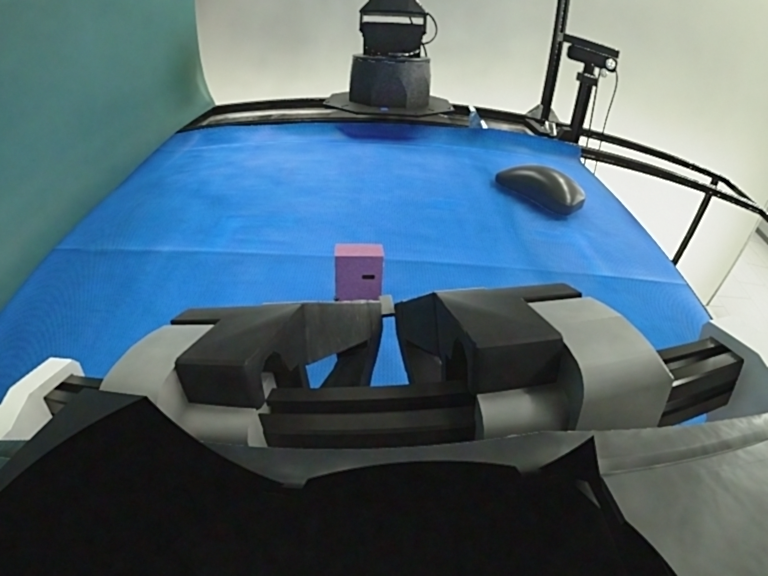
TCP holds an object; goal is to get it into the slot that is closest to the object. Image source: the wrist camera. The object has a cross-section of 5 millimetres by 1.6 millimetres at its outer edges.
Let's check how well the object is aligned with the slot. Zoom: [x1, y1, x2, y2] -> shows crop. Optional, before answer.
[330, 240, 430, 340]
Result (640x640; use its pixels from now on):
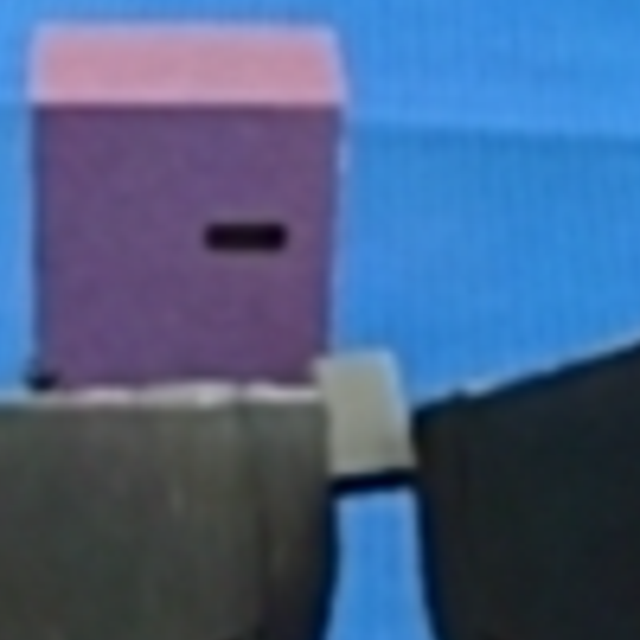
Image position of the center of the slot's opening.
(245, 237)
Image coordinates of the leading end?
(350, 366)
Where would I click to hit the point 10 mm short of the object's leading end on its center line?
(367, 453)
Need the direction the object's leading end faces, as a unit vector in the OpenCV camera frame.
[-0.09, -0.47, 0.87]
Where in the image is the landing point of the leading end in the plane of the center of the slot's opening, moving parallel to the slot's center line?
(321, 191)
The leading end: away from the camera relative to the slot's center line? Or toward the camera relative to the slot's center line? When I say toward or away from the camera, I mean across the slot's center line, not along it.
toward
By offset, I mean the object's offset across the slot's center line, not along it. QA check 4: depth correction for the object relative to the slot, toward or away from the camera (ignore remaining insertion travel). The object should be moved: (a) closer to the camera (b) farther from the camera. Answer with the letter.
b
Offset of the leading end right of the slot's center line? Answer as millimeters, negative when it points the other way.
6
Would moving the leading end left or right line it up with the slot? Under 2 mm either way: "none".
left
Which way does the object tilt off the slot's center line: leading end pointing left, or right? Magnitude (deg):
left, 1°
